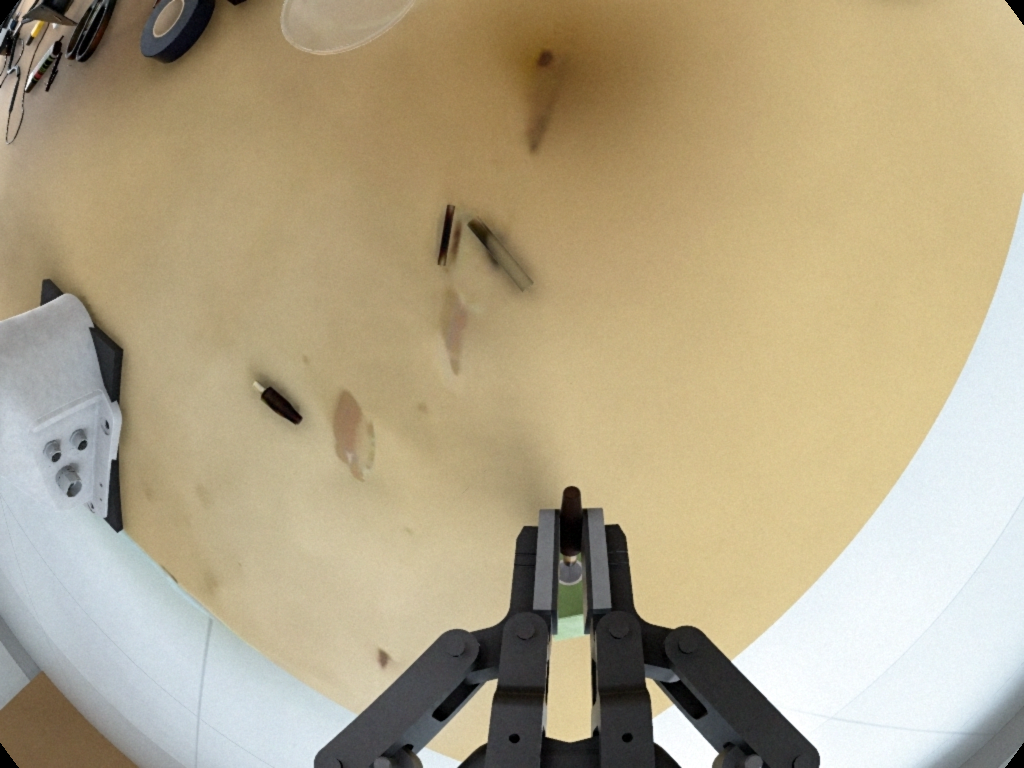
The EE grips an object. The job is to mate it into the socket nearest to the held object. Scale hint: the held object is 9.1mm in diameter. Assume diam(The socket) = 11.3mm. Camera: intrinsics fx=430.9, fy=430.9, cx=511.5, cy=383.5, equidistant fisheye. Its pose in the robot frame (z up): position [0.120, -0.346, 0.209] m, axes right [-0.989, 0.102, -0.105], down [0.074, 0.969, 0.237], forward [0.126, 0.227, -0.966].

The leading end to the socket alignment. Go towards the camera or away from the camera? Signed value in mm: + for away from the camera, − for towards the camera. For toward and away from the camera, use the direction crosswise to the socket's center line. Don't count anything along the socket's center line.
7.9
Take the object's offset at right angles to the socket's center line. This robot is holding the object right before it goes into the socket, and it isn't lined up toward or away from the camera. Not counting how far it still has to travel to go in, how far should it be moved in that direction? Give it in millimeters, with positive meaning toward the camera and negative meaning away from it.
-7.9 mm
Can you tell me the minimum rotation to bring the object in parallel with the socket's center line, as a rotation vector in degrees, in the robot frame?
[-1, 0, 0]
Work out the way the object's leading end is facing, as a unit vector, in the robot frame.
[0.05, 0.92, -0.39]
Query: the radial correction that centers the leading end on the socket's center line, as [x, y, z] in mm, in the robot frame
[-0.2, -3.2, -7.2]
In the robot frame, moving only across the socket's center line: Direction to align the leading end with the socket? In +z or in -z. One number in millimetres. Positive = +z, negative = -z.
-7.2
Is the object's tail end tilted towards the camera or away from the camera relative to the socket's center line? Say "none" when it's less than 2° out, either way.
none
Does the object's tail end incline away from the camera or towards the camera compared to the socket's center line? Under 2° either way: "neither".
neither
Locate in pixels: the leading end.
(569, 561)
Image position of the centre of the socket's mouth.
(568, 571)
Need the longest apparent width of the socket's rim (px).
26 px
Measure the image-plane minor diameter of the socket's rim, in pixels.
22 px
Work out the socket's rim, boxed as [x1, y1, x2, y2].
[556, 560, 581, 582]
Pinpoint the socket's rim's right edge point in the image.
(581, 571)
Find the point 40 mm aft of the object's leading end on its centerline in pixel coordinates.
(571, 498)
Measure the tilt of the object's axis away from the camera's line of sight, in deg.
30°
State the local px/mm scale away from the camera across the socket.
2.0
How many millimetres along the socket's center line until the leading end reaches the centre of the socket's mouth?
24.1 mm
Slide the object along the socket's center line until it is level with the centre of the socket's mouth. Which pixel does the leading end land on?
(568, 587)
